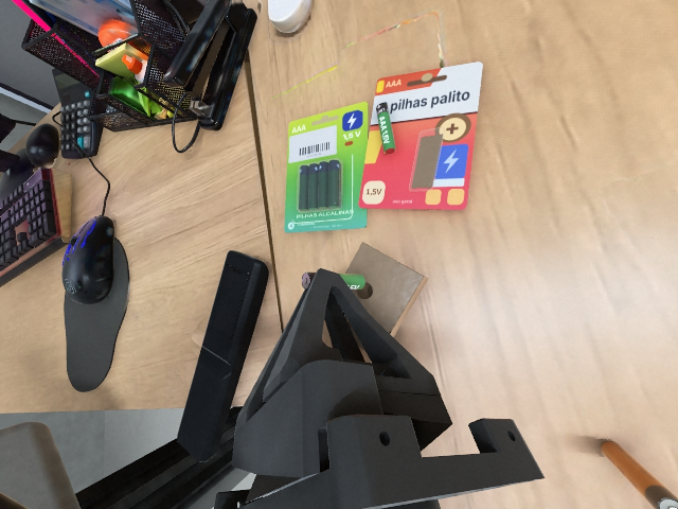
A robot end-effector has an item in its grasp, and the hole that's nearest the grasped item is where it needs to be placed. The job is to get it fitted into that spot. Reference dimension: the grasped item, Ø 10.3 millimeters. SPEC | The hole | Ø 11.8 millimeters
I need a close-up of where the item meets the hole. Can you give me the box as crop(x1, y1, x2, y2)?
crop(310, 220, 420, 330)
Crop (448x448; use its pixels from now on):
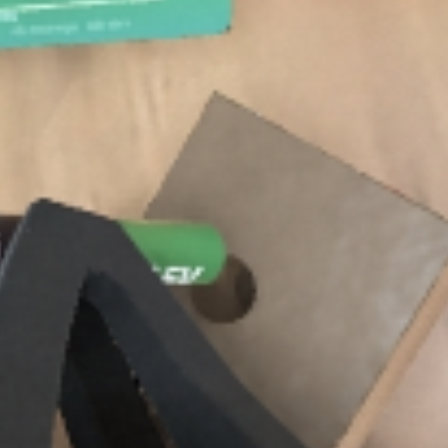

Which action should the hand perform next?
Swing the item's tail end 28 degrees toward the viewer, pivoting on its leading end. Shift the item 0.0058 m toward the bottom of the picture and 0.0016 m toward the viewer. Then guide it straight in.

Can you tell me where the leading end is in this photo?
(204, 253)

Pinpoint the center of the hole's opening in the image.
(222, 288)

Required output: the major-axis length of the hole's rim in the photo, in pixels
70 px

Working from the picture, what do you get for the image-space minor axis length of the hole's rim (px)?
66 px

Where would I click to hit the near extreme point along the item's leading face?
(226, 254)

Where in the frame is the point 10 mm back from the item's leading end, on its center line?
(159, 252)

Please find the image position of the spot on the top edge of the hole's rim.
(222, 254)

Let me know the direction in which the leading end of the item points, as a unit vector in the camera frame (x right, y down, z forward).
[0.78, 0.09, 0.62]

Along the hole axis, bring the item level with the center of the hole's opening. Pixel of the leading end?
(213, 254)
